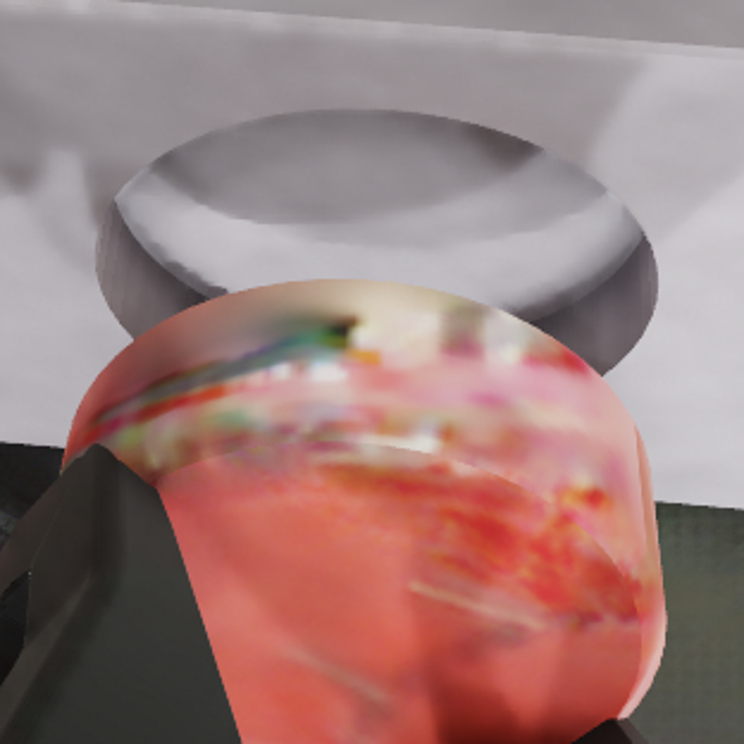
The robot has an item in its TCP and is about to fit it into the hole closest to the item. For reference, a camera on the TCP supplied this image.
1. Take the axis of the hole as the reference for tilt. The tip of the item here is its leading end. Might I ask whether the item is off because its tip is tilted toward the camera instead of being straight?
No
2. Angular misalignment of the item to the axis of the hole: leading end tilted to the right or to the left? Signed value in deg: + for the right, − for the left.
0
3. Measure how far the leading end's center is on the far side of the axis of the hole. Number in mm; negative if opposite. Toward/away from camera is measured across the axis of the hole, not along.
-0.4
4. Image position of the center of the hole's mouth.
(372, 286)
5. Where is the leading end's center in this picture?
(355, 479)
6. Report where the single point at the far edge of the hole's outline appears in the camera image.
(363, 429)
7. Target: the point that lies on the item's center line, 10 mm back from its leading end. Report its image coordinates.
(350, 567)
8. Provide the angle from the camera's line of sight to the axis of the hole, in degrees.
56 degrees
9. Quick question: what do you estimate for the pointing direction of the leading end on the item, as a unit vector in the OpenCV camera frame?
[0.10, -0.59, 0.80]
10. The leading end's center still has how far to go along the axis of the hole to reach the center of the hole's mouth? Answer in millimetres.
21.3 mm
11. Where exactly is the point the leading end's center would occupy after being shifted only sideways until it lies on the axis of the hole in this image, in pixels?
(360, 482)
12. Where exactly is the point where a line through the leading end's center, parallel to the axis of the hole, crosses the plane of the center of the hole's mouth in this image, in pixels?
(367, 283)
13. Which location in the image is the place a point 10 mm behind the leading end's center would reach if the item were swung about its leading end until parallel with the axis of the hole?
(348, 582)
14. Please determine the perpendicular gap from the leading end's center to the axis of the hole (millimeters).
0.7 mm
